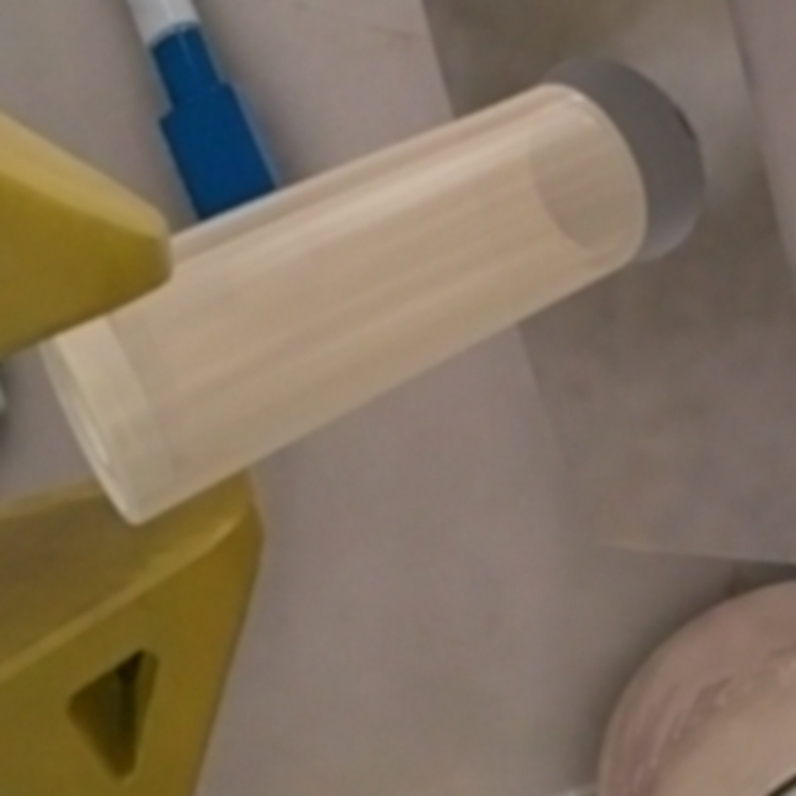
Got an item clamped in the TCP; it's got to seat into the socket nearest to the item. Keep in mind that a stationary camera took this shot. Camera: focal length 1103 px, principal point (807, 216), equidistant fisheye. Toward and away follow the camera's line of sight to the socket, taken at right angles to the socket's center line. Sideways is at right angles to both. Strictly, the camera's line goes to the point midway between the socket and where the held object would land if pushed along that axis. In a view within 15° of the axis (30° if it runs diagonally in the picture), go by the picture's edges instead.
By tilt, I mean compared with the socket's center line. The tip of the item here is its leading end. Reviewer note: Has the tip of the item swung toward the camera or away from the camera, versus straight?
The tip has swung 15° toward the camera.

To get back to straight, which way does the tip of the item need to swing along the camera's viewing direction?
Away from the camera

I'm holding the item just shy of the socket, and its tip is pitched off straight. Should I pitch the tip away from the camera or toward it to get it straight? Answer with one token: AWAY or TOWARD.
AWAY
